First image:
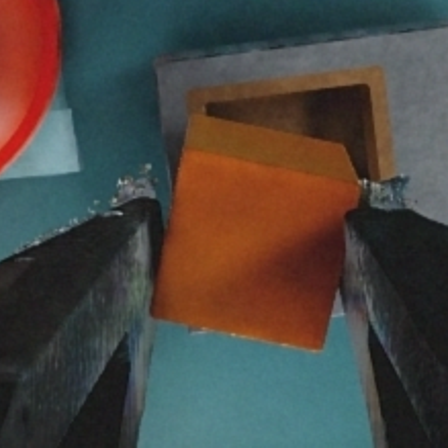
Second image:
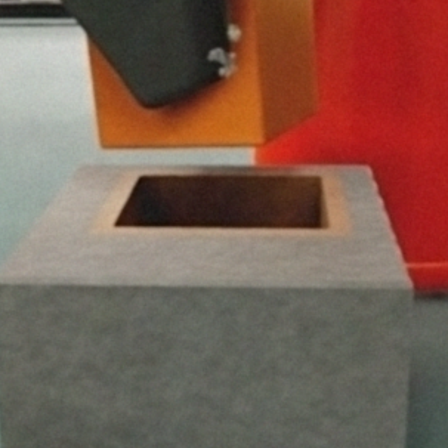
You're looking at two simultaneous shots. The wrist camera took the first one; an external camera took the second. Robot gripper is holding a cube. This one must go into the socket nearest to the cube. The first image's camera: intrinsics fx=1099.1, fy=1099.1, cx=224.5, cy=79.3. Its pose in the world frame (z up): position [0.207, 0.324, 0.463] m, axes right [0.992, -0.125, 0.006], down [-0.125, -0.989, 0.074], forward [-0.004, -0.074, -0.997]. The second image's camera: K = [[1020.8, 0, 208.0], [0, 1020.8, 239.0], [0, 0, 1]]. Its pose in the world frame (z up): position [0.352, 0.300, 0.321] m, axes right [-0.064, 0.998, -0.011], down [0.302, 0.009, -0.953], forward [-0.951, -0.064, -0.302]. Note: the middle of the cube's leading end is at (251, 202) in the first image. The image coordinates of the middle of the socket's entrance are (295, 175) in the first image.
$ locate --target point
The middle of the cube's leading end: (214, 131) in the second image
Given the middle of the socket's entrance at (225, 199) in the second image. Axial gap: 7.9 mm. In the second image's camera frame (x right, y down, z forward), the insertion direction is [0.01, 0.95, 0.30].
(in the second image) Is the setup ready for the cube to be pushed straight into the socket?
No. Swing the cube's back end 5° right, pivoting on its leading end. Roll it 19° counterclockwise, as seen from its back end. Shift the cube 1.5 mm right and 8.0 mm towards the camera. Then slide it straight in.
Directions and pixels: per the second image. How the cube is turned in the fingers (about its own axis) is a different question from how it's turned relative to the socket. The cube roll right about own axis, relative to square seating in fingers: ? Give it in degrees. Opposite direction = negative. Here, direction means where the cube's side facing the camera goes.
-15
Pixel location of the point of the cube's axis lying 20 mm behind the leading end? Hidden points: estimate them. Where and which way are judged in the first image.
(253, 241)
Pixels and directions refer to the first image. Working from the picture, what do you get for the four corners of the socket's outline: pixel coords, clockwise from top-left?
(202, 103), (369, 82), (388, 247), (223, 267)
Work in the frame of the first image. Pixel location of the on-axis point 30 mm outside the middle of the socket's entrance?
(311, 211)
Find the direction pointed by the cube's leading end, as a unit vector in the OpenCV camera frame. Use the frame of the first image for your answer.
[0.01, -0.16, 0.99]
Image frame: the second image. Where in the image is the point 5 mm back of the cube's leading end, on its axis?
(210, 96)
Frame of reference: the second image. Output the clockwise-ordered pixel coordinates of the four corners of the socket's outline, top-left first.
(139, 174), (321, 175), (330, 229), (111, 227)
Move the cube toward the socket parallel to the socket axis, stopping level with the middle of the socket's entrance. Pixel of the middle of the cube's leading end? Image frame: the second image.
(214, 185)
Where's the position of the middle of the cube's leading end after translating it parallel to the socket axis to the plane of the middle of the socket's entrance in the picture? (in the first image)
(249, 193)
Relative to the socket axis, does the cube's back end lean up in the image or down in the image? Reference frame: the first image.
Down
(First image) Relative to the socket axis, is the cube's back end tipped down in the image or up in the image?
Down
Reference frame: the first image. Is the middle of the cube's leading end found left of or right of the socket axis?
Left
